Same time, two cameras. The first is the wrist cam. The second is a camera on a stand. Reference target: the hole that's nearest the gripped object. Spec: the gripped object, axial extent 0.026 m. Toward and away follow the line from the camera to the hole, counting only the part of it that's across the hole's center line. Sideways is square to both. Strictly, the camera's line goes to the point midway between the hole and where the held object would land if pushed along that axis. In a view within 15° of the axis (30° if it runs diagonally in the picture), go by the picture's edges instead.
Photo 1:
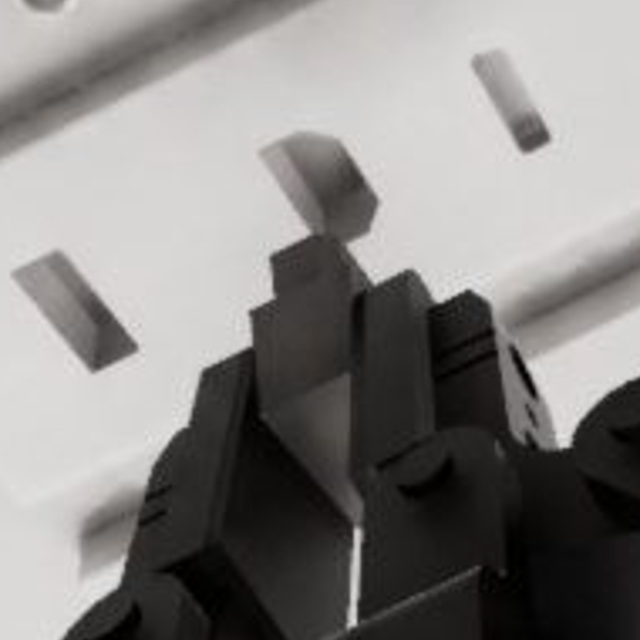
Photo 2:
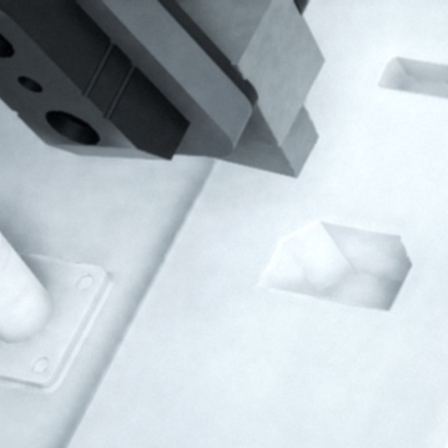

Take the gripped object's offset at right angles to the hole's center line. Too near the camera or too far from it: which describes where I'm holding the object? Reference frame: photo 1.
Too near the camera.
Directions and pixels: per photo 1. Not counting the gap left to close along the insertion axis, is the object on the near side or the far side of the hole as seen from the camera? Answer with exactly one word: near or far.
near
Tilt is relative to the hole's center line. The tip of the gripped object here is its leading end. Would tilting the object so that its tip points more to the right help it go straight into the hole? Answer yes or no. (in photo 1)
yes
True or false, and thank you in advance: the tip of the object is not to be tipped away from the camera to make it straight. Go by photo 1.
False
